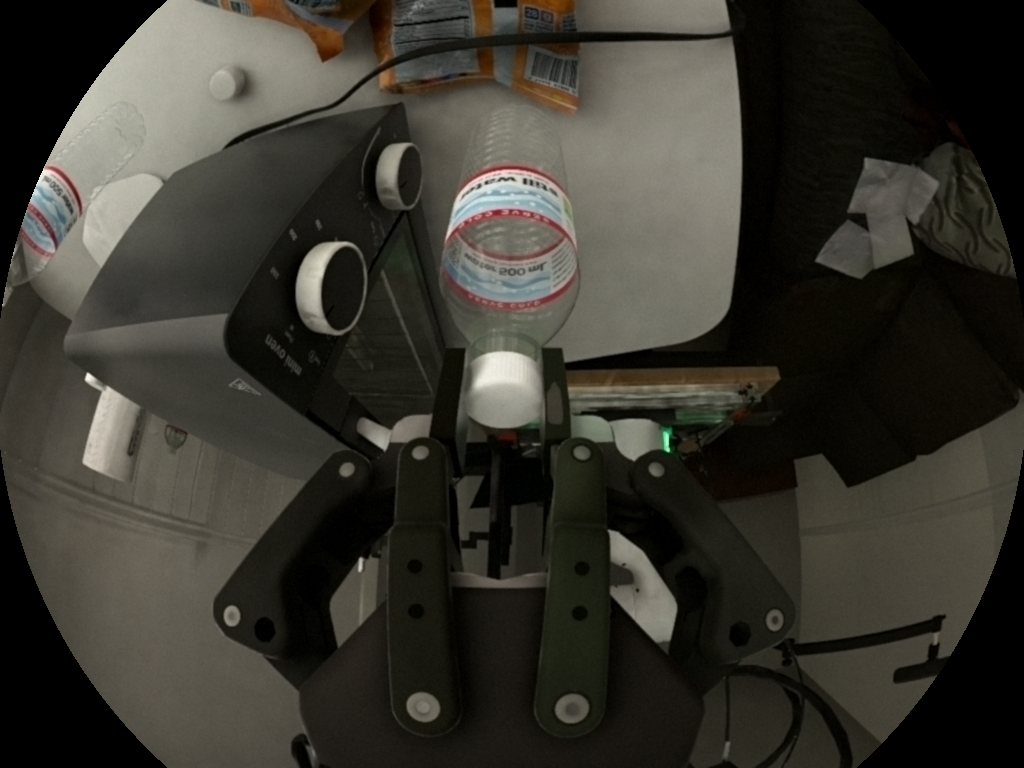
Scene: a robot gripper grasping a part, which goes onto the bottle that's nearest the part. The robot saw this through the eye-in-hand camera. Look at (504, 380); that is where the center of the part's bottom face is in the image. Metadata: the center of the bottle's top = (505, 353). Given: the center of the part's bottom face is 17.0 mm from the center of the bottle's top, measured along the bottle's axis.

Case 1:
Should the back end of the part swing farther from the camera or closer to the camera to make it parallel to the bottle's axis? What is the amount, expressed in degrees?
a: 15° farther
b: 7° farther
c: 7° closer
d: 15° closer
a
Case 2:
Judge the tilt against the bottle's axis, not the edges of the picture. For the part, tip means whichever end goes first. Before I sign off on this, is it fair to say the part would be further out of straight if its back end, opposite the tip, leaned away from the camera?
No
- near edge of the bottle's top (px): (506, 333)
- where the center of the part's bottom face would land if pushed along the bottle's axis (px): (506, 337)
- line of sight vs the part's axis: 49°
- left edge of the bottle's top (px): (469, 351)
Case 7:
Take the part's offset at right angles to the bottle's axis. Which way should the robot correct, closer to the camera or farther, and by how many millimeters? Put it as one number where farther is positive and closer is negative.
+11.4 mm
